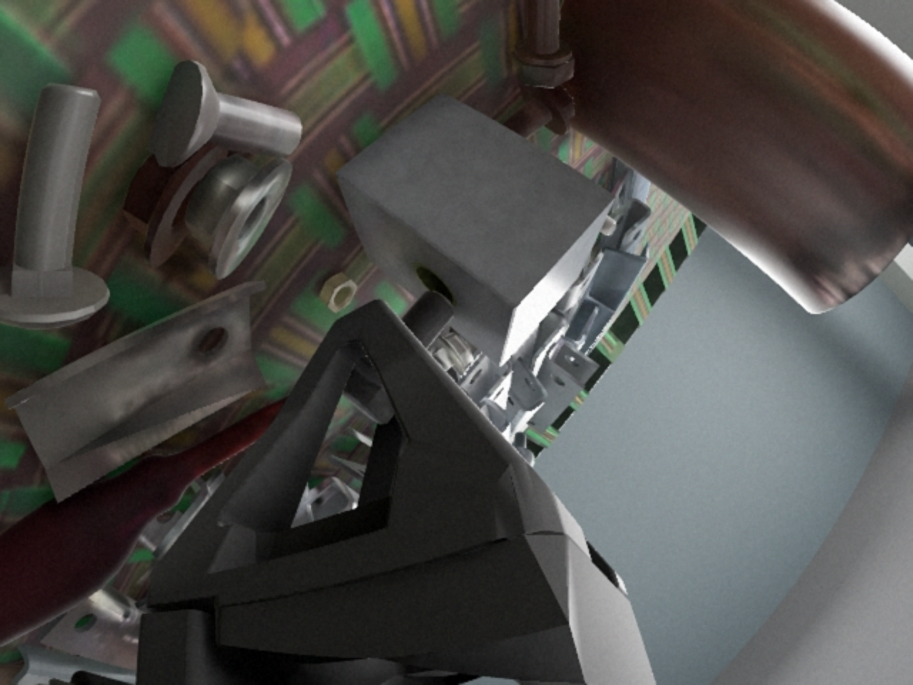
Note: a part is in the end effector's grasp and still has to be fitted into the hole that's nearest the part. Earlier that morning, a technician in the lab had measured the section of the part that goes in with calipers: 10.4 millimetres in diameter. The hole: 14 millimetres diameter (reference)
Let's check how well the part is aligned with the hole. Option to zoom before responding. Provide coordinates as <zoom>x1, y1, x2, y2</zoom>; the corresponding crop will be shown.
<zoom>290, 230, 490, 430</zoom>
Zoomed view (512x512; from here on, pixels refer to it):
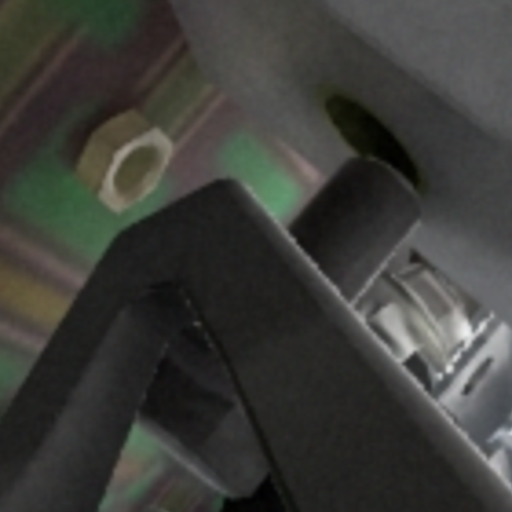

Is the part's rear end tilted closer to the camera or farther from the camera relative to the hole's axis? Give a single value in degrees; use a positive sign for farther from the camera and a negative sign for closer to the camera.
-4

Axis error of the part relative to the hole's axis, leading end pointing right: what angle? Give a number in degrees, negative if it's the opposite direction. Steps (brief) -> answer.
Leading end at [389, 182]
30 mm back along its center line: [208, 402]
If it were straight, that would be at [190, 388]
The difference has a component of 22.4 px right
At about 10.0 px/mm, that's 22.4 / 10.0 = 2.2 mm
Its rear end leans asin(2.2 / 30) = 4° that way, so its leading end points left
=> -4
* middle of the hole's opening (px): [371, 141]
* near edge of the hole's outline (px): [384, 126]
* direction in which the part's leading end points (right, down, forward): [0.59, -0.75, 0.30]
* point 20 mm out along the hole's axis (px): [240, 274]
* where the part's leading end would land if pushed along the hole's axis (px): [401, 169]
